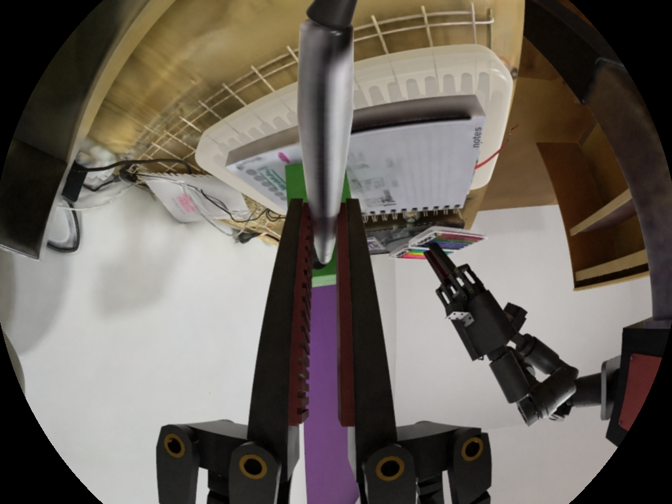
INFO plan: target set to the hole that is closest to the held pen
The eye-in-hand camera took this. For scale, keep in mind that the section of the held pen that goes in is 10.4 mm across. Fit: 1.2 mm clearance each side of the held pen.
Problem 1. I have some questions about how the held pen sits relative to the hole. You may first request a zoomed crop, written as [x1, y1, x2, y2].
[280, 220, 380, 320]
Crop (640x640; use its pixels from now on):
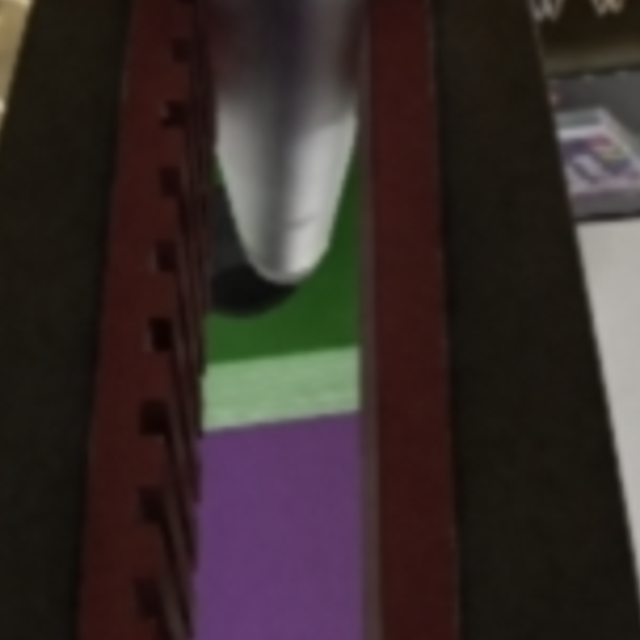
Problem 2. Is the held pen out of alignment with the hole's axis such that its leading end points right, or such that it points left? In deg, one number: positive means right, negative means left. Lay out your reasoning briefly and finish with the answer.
Leading end at (284, 248)
50 mm back along its center line: (282, 76)
If it were straight, that would be at (292, 89)
The difference has a component of 9.5 px left
At about 14.75 px/mm, that's 9.5 / 14.75 = 0.6 mm
Its tail end leans asin(0.6 / 50) = 1° that way, so its leading end points right
Final answer: 1
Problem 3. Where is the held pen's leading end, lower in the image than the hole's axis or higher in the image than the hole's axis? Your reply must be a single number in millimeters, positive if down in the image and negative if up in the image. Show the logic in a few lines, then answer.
Leading end at (284, 248), hole at (239, 249)
Gap along the axis ≈ 7.8 mm
Pushed straight in, it lands at (284, 265)
Its miss has a component of 14.8 px down in the image
Scale that way ≈ 9.28 px/mm
Offset = 14.8 / 9.28 = 1.6 mm
Final answer: 1.6
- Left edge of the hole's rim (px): (177, 248)
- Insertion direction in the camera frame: [-0.06, 0.25, 0.97]
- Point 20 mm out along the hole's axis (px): (234, 202)
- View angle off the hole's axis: 13°
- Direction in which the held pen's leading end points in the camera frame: [-0.04, 0.26, 0.96]
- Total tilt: 1°
